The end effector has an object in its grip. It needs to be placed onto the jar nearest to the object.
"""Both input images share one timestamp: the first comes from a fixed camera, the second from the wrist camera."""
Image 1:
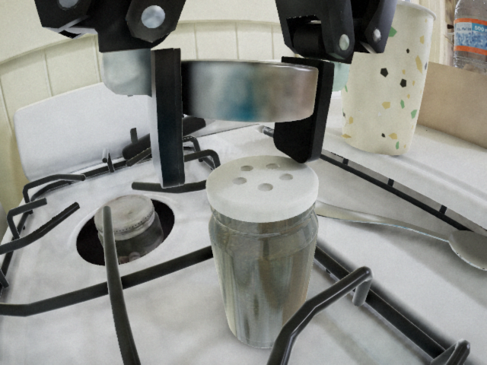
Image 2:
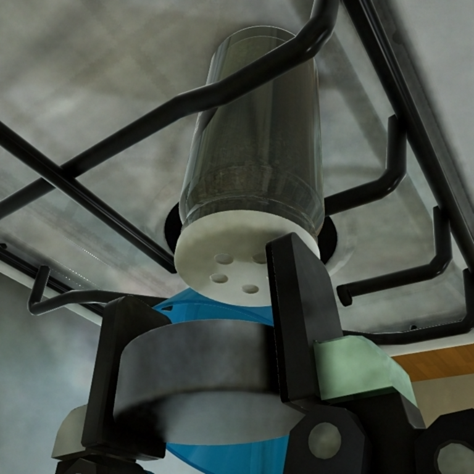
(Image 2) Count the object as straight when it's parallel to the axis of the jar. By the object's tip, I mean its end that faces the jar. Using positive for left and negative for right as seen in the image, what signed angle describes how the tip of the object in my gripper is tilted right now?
6.3°

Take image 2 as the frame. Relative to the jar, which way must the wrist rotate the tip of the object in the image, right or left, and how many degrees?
Right, 6.3 degrees

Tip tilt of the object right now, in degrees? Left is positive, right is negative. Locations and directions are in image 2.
+6.3°

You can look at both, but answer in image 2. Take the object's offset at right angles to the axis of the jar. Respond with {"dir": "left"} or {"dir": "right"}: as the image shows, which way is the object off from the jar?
{"dir": "left"}

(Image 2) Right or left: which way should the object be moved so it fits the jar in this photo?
right

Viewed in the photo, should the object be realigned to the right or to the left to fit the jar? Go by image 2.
Right
